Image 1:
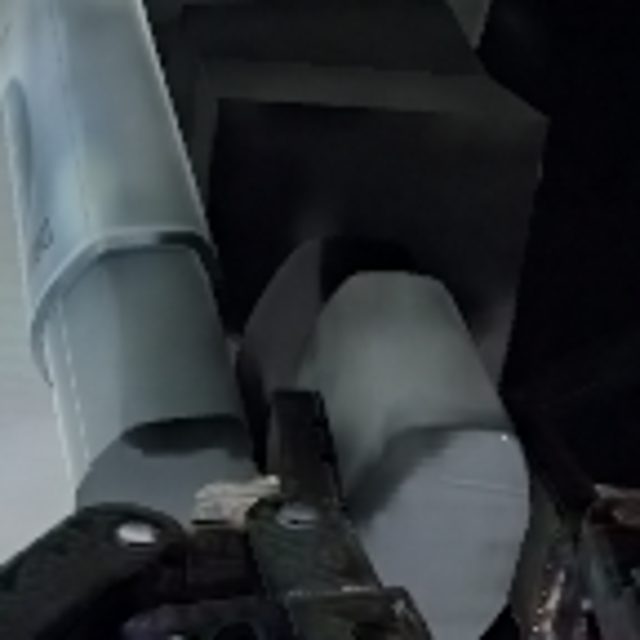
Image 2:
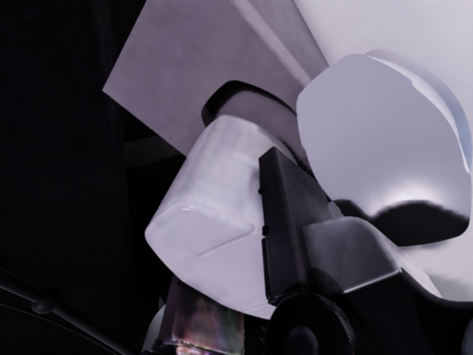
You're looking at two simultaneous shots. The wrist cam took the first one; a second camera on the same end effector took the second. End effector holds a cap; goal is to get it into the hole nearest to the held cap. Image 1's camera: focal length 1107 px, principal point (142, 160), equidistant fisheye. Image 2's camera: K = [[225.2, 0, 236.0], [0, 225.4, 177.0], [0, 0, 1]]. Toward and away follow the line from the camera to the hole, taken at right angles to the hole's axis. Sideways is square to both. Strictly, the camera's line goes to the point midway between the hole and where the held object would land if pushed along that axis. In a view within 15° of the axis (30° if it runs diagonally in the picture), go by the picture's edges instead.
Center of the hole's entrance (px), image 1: (335, 372)
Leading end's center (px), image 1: (374, 396)
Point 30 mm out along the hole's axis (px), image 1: (370, 460)
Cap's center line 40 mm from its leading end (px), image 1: (416, 540)
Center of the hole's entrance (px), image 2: (259, 140)
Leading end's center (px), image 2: (252, 167)
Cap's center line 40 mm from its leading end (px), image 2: (239, 254)
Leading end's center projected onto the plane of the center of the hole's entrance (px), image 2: (255, 149)
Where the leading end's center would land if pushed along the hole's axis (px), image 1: (359, 361)

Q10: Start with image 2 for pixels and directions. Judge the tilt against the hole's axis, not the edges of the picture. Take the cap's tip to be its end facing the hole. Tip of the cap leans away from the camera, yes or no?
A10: Yes

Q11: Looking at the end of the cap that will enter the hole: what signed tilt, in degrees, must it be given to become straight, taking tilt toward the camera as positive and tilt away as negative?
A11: 4°

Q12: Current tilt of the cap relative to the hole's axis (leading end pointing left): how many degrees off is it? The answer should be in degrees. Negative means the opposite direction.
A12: 1

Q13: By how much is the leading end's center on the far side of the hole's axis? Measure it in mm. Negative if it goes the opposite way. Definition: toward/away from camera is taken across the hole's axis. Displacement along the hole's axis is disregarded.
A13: 5

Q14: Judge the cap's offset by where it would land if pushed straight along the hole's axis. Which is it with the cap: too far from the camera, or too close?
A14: Too far from the camera, 5 mm.

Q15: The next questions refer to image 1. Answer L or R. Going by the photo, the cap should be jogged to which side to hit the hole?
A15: L
